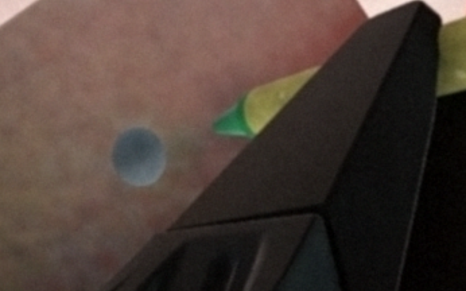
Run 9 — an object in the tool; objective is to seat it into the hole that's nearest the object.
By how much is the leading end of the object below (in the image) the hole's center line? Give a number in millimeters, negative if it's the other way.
-0.9

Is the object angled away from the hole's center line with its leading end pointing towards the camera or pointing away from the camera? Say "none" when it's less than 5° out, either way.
none

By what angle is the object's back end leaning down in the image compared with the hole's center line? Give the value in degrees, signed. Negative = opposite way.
0

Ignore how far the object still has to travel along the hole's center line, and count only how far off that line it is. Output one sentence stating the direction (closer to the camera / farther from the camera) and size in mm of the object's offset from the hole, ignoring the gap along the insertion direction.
The object is 13.0 mm farther from the camera.
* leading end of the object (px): [216, 126]
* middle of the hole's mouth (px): [139, 156]
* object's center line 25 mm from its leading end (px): [311, 99]
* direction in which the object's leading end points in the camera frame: [-0.61, 0.18, 0.77]
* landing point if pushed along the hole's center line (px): [205, 130]
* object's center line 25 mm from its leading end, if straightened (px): [309, 98]
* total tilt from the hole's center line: 1°
